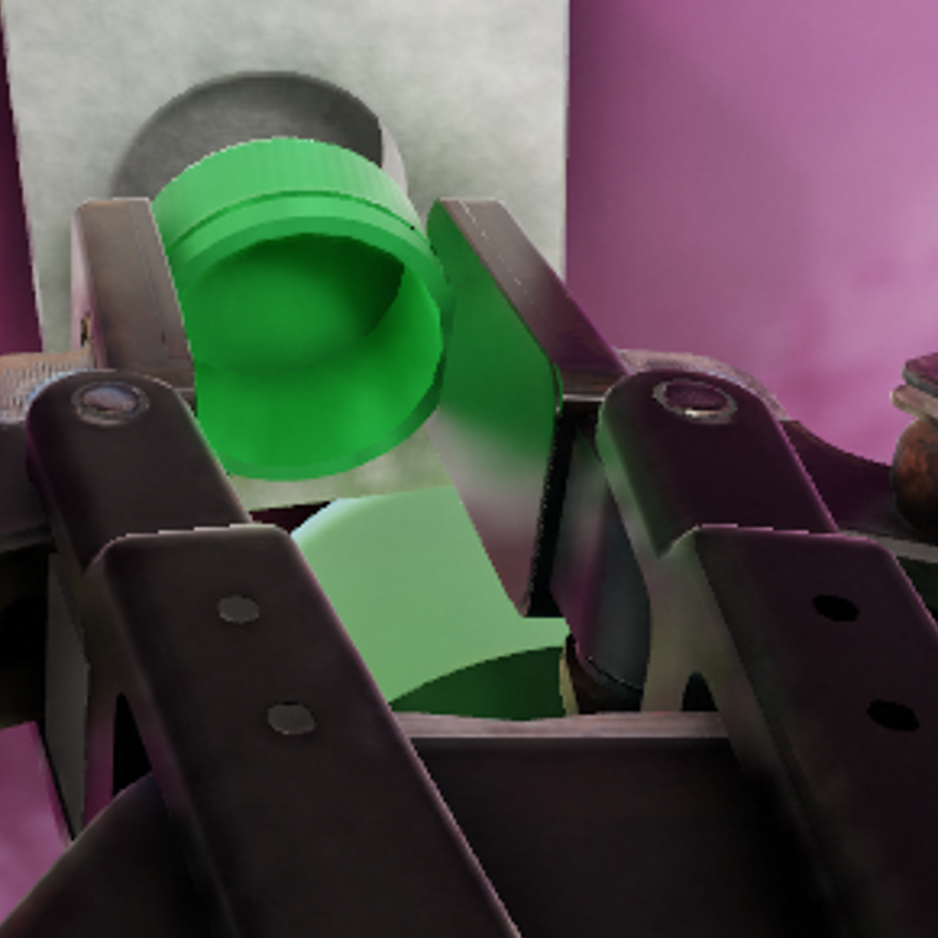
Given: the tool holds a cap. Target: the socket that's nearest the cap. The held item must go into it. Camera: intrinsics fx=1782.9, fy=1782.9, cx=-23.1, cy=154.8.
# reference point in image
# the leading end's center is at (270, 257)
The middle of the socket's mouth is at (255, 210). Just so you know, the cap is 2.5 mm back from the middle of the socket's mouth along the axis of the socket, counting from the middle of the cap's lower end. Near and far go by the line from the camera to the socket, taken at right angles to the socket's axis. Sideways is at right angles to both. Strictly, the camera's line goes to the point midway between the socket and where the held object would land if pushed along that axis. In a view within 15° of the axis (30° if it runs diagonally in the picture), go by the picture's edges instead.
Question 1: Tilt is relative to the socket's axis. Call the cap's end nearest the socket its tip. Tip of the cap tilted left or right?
Right

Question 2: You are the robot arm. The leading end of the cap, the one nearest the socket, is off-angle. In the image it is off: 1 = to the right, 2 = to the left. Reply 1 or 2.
1

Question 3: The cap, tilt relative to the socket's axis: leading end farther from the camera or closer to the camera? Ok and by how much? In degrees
Closer, 4.0°

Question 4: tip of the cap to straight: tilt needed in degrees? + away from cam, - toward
+4.0°

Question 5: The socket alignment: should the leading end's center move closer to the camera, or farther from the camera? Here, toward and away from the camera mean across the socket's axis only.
Closer

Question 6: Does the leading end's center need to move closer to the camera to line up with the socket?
Yes

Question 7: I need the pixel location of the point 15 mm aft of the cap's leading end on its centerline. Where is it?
(296, 345)

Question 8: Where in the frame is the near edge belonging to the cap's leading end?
(225, 140)

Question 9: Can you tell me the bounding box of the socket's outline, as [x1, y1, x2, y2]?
[104, 70, 406, 341]

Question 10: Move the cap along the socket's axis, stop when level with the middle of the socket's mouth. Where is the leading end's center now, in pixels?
(266, 245)
